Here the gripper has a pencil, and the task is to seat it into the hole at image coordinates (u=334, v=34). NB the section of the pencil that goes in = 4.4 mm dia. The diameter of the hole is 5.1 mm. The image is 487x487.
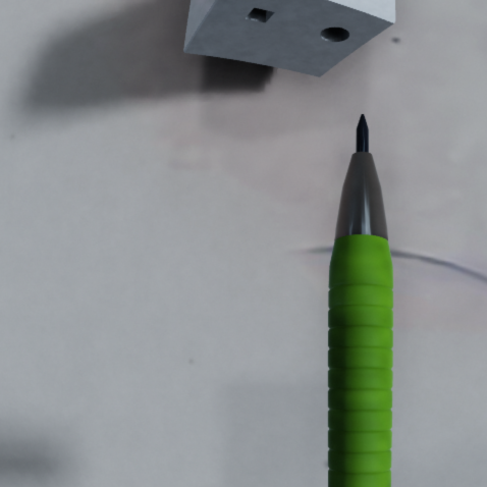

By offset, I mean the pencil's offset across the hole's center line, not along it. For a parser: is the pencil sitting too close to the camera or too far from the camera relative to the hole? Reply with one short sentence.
It is too close to the camera.
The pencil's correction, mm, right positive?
-4.8 mm
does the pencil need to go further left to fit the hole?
yes
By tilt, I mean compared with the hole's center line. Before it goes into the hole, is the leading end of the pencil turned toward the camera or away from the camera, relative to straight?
away
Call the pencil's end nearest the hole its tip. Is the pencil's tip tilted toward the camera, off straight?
No.
